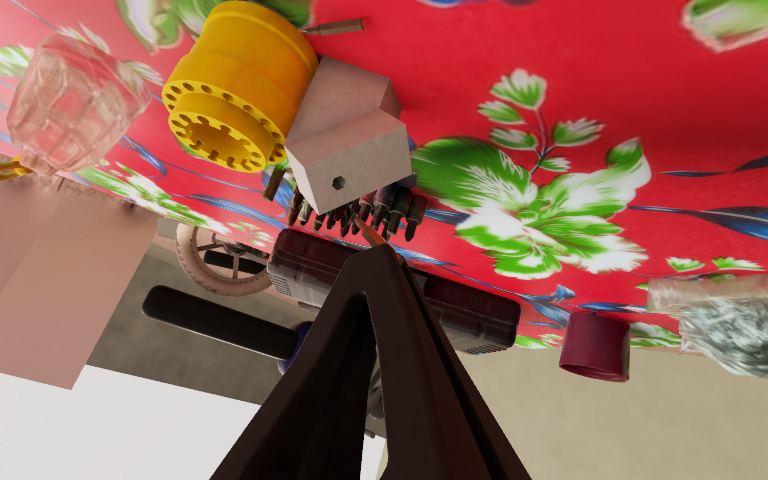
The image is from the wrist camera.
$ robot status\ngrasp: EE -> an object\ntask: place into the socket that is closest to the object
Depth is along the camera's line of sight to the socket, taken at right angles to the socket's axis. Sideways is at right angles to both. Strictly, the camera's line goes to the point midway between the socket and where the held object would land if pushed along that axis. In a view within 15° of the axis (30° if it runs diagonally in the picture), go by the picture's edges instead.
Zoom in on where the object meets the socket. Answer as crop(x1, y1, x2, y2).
crop(290, 170, 400, 280)
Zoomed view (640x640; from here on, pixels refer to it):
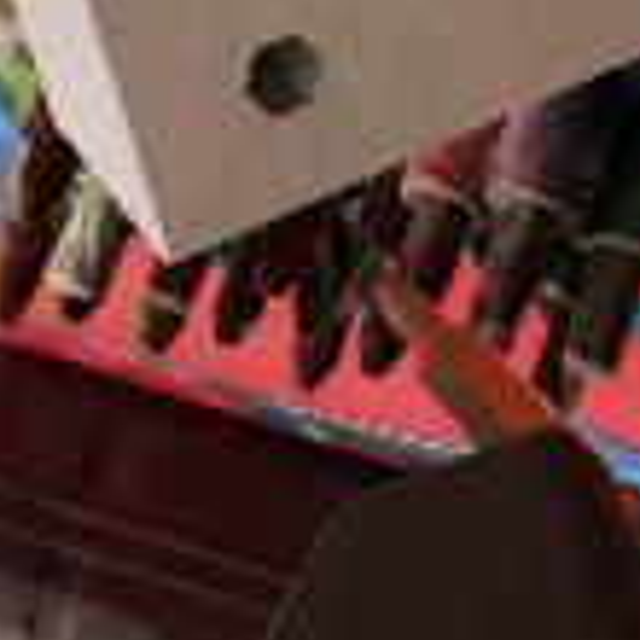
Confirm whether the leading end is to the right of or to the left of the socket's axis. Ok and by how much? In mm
Left, 4 mm
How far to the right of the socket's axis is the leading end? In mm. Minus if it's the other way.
-4
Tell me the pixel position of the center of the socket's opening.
(284, 76)
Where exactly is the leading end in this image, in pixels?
(382, 283)
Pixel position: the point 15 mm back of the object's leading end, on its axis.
(508, 419)
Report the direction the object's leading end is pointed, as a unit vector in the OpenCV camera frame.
[-0.48, -0.50, 0.72]
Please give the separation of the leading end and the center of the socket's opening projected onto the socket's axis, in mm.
24 mm
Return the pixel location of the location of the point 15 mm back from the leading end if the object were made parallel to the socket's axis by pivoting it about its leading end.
(509, 421)
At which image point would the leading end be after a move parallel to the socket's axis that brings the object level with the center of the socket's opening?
(219, 105)
